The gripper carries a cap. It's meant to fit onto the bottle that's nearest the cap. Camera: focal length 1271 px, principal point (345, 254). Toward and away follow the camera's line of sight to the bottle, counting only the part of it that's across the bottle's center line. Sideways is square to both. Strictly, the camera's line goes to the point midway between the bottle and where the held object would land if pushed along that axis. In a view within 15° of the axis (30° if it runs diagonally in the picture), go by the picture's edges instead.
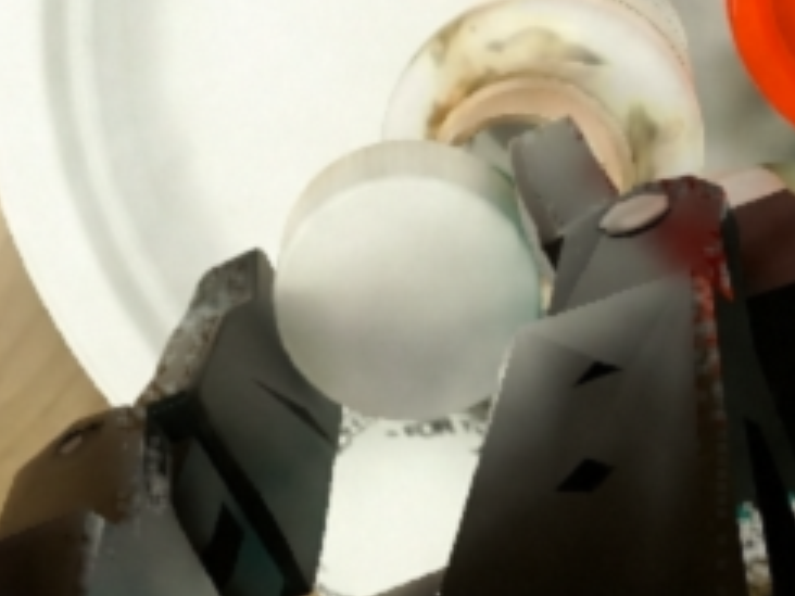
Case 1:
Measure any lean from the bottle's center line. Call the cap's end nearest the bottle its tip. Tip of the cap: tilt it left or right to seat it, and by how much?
Right by 10°
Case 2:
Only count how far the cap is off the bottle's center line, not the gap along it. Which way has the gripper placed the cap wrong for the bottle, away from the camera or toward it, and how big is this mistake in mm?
Away from the camera, 5.8 mm.
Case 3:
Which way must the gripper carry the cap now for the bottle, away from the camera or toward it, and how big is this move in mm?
Toward the camera, 5.8 mm.
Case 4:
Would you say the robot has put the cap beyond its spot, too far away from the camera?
Yes
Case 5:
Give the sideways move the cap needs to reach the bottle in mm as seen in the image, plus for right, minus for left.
+7.9 mm
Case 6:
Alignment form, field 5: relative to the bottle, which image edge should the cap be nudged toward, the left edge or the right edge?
Right edge
